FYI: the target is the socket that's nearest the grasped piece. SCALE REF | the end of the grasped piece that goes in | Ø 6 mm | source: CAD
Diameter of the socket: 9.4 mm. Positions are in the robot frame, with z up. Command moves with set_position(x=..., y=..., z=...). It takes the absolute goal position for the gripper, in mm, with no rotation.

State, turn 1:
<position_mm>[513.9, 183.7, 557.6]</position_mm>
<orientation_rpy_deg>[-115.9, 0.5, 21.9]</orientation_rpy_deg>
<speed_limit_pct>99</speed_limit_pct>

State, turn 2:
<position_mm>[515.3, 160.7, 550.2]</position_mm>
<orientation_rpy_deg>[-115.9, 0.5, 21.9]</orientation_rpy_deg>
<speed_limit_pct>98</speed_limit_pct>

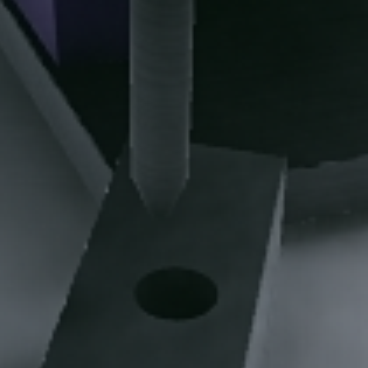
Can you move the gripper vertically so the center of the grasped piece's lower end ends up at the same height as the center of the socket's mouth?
set_position(x=515.3, y=160.7, z=542.4)

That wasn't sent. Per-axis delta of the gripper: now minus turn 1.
[1.4, -23.0, -7.4]

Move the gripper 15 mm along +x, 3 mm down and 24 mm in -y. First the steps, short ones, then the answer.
Now at [515.3, 160.7, 550.2]
Move by [15.0, -24.0, -3.0]
x: 515.3 + 15.0 = 530.3
y: 160.7 - 24.0 = 136.7
z: 550.2 - 3.0 = 547.2
Answer: set_position(x=530.3, y=136.7, z=547.2)
